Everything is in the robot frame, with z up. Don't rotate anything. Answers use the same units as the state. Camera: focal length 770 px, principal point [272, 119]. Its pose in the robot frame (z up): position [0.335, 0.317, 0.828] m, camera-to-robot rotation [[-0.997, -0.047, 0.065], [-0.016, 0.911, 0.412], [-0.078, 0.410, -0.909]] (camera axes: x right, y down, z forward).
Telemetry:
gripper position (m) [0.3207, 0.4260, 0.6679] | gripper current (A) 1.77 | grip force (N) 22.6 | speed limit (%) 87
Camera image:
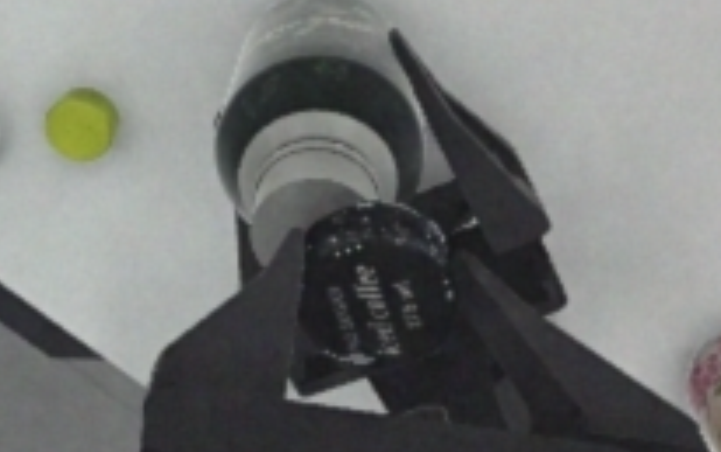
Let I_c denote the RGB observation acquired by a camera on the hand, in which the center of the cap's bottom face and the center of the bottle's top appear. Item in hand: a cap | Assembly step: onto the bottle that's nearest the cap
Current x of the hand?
0.3207

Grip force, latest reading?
22.6 N

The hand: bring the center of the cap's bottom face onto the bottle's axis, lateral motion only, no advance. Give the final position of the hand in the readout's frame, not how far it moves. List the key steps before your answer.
Now at [0.3207, 0.4260, 0.6679]
Move by [0.0144, -0.0038, 0.0000]
x: 0.3207 + 0.0144 = 0.3351
y: 0.4260 - 0.0038 = 0.4222
z: 0.6679 + 0.0000 = 0.6679
Answer: [0.3351, 0.4222, 0.6679]
